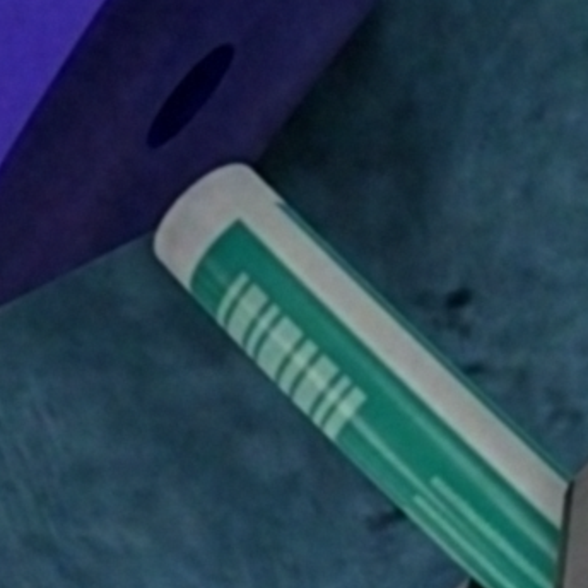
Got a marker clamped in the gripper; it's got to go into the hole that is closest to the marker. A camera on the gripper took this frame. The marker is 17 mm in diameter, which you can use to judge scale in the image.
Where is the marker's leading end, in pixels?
[202, 211]

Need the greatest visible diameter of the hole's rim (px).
134

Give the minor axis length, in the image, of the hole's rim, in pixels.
33

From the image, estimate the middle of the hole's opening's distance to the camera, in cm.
12.6 cm

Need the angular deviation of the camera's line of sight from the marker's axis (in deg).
66

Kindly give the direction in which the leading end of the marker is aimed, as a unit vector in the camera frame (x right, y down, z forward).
[-0.70, -0.65, 0.29]

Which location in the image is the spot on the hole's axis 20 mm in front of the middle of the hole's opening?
[302, 187]

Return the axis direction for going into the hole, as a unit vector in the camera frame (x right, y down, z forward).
[-0.78, -0.63, 0.03]

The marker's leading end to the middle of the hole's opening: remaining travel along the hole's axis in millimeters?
12 mm

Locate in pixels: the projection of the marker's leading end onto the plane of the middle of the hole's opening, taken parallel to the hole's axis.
[136, 156]

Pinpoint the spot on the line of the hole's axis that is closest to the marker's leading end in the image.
[256, 149]

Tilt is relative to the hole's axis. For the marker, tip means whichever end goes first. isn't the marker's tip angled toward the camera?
no

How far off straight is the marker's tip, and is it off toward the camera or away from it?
15°, away from the camera

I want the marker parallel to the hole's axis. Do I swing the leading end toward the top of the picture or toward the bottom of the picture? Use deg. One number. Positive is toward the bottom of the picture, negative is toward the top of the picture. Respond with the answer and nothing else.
5

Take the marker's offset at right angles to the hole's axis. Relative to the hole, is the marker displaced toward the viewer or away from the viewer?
Toward the viewer

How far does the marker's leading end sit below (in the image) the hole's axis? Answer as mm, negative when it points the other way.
11

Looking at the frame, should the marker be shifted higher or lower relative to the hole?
Higher
